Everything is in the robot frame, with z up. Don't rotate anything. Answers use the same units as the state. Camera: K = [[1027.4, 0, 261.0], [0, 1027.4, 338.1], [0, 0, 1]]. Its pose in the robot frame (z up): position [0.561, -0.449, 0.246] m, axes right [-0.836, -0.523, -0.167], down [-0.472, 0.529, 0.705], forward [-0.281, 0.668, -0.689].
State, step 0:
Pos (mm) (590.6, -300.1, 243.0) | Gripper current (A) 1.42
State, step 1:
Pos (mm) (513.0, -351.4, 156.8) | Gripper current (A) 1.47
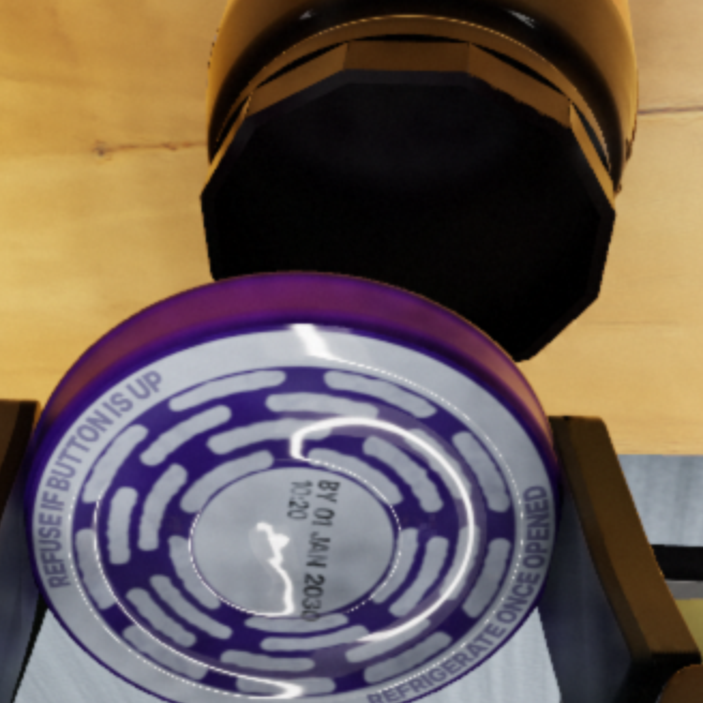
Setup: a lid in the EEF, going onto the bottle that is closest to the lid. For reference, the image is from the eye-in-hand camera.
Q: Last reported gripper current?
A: 1.47 A
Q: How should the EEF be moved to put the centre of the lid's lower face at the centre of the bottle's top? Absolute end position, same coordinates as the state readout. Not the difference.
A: (510.2, -365.5, 117.7)
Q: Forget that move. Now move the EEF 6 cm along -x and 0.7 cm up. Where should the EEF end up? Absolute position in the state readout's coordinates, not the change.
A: (453.0, -351.4, 163.8)
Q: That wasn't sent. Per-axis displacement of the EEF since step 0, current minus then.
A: (-77.6, -51.3, -86.2)
